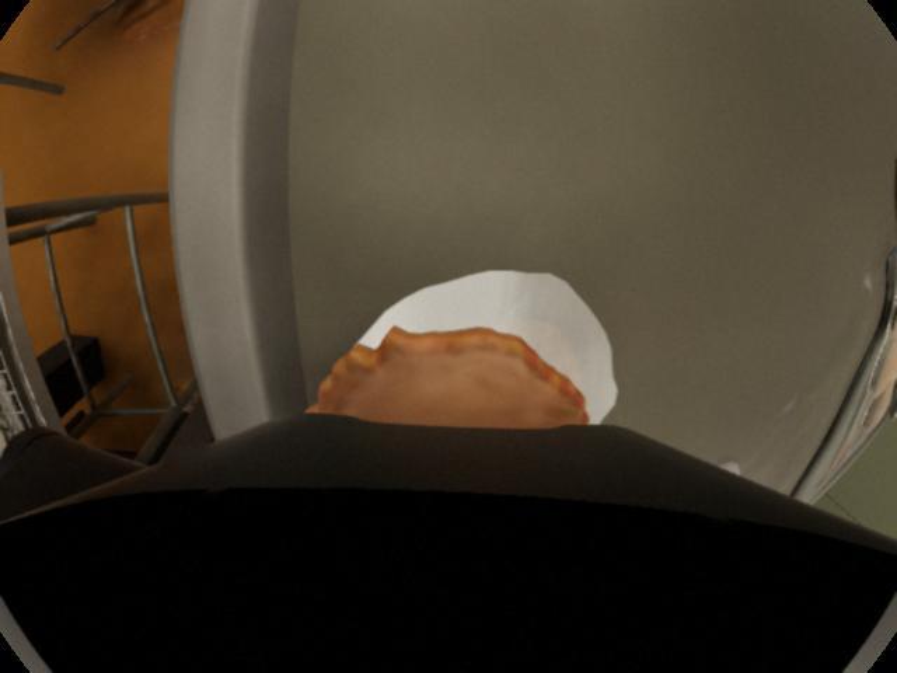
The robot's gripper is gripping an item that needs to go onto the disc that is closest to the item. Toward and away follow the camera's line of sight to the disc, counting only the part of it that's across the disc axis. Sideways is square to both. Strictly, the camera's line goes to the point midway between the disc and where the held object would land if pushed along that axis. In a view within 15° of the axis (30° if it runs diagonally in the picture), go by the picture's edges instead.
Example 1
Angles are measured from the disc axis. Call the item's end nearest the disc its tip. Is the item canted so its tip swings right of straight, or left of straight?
Right

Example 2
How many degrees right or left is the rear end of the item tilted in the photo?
19° left.

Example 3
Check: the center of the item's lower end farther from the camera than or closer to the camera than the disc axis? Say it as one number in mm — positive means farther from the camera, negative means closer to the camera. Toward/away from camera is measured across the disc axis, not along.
-26

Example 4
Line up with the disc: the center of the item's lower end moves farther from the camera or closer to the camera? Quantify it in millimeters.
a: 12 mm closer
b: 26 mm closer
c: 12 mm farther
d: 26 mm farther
d

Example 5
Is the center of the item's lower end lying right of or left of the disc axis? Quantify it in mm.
17 mm left

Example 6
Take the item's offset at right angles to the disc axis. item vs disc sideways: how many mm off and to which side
17 mm, left

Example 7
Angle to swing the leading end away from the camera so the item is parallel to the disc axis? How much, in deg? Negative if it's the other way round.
+10

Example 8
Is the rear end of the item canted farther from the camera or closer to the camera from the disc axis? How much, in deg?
10° farther
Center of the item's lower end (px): [448, 433]
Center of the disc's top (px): [490, 418]
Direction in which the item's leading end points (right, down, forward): [0.03, -0.61, 0.79]
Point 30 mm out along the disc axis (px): [514, 460]
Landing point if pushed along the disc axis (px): [432, 389]
